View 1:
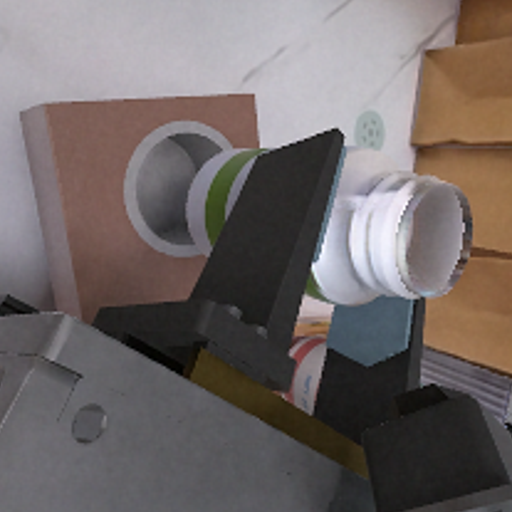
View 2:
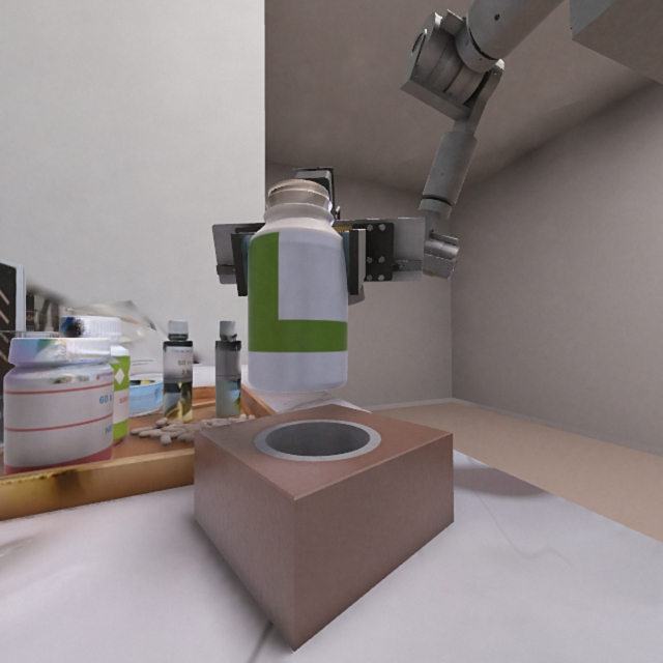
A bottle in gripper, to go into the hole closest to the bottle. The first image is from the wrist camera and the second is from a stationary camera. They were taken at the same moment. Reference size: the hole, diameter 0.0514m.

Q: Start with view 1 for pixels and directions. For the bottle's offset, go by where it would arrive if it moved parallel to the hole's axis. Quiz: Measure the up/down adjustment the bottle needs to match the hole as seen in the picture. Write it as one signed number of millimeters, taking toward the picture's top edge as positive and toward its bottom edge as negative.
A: +5 mm
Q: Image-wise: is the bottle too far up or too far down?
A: Too far down
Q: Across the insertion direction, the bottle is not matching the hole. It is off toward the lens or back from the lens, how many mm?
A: Back from the lens, 8 mm.
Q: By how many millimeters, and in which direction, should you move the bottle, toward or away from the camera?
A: 8 mm toward the camera
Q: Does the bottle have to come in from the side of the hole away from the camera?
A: Yes
